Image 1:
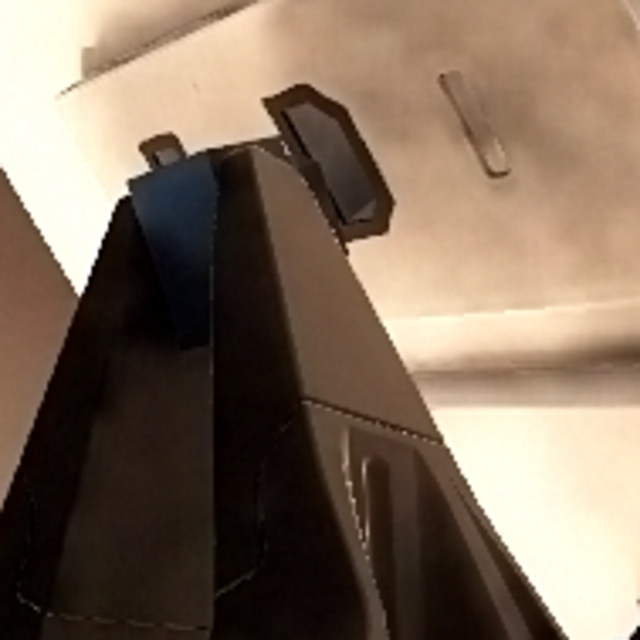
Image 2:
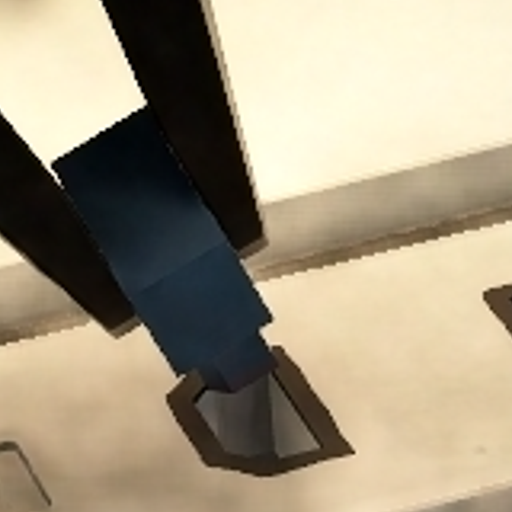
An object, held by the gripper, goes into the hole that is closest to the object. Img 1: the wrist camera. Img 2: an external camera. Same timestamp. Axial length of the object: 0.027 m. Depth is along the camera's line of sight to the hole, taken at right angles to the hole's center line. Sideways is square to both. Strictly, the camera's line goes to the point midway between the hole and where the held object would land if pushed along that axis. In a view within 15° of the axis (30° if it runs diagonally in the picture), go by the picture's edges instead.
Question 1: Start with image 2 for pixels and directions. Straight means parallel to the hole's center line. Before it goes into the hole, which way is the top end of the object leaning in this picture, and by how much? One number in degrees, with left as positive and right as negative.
16°
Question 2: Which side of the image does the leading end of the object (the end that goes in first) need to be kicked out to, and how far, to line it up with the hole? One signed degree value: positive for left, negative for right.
16°
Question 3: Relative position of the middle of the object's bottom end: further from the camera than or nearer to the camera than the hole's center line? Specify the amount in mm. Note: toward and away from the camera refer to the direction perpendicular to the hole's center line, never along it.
2 mm further
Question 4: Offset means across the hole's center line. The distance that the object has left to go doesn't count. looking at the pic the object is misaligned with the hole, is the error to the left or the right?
to the left
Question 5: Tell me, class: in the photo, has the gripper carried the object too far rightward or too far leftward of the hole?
It has carried it too far leftward.
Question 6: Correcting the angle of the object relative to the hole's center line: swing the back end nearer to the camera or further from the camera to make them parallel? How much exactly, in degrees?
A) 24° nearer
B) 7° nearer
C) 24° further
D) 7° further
C
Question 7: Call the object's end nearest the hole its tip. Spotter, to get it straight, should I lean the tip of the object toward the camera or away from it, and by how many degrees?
Toward the camera, 24°
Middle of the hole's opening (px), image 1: x=333, y=163
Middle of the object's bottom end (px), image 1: x=309, y=216
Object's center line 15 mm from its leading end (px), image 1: x=248, y=235
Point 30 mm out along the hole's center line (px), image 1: x=178, y=283
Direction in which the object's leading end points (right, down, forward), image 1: [0.60, -0.14, 0.78]
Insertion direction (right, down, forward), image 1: [0.72, -0.50, 0.48]
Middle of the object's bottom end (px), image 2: x=217, y=331
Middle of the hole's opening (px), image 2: x=252, y=414
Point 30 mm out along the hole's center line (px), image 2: x=233, y=177
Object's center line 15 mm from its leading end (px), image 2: x=173, y=259
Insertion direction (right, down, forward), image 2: [0.09, 0.82, 0.56]
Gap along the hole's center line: 10 mm
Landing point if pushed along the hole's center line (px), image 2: x=223, y=406
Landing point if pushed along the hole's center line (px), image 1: x=354, y=180
